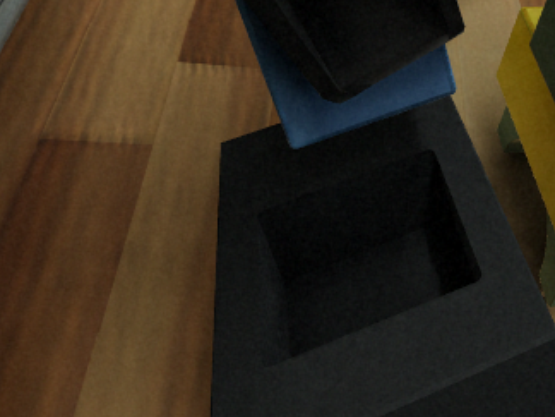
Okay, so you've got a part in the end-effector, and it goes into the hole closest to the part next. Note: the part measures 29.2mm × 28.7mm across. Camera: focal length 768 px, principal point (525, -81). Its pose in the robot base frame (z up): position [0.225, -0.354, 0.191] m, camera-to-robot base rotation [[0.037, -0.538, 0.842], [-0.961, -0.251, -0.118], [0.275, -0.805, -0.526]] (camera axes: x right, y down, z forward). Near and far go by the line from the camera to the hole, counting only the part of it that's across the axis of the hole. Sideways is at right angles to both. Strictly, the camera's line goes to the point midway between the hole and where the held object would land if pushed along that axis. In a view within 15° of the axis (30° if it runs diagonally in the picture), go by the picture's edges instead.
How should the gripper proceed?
Move the part 9.3 mm left and 17.2 mm toward the camera. Then push it straight in.
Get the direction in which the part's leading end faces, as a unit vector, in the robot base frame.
[-0.16, -0.45, -0.88]
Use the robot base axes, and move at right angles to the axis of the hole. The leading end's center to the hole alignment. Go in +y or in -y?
+y
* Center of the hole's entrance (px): (360, 242)
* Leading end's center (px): (366, 80)
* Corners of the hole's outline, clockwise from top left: (257, 212), (434, 147), (483, 278), (261, 371)
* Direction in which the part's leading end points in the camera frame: [0.18, 0.91, 0.38]
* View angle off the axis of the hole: 48.0 degrees
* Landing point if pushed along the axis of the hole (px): (391, 162)
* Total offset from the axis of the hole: 19.5 mm
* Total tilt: 1.3 degrees
